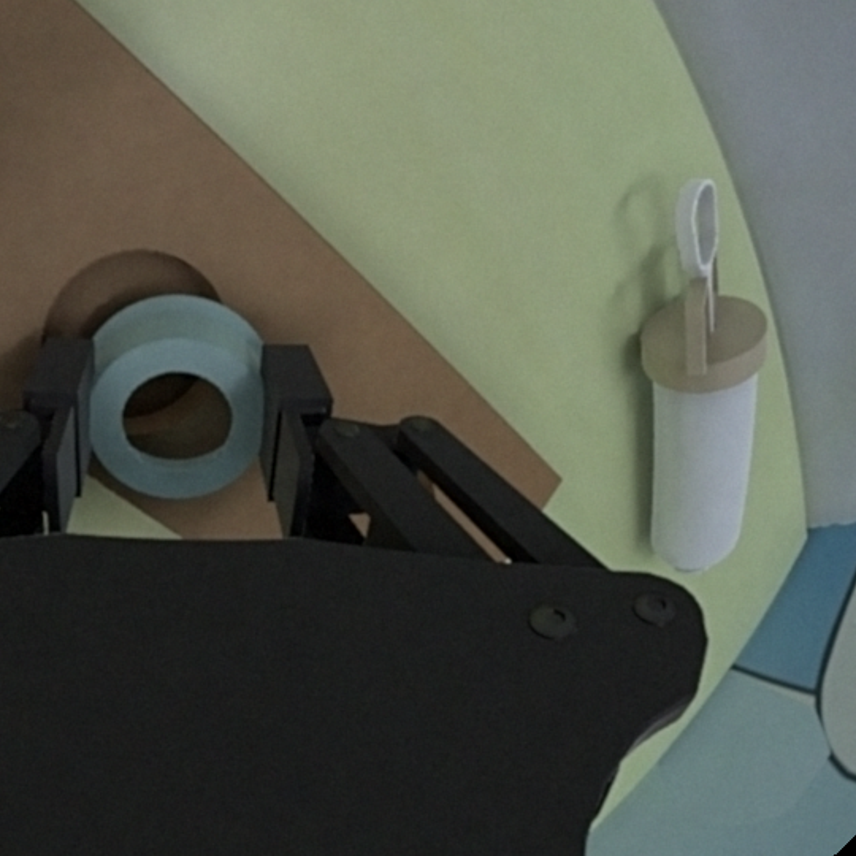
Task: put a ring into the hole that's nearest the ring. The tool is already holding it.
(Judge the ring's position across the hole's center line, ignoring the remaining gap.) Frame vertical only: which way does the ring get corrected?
Toward the top
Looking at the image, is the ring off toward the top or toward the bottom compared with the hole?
It's off toward the bottom of the image.
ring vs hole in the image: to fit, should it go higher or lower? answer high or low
high
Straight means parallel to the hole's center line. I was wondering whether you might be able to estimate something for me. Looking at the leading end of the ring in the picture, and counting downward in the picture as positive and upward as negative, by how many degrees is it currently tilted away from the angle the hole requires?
-4°
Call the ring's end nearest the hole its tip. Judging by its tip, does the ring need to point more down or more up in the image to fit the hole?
down
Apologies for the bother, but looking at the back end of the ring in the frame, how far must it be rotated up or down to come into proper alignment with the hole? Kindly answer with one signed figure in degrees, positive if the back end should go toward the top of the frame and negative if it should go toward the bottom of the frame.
+4°
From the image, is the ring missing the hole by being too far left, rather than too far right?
No
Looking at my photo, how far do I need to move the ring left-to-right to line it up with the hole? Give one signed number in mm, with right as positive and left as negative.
-5.7 mm
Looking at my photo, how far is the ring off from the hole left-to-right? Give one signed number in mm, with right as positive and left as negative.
+5.7 mm
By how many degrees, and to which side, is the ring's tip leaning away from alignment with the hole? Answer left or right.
15 degrees, right
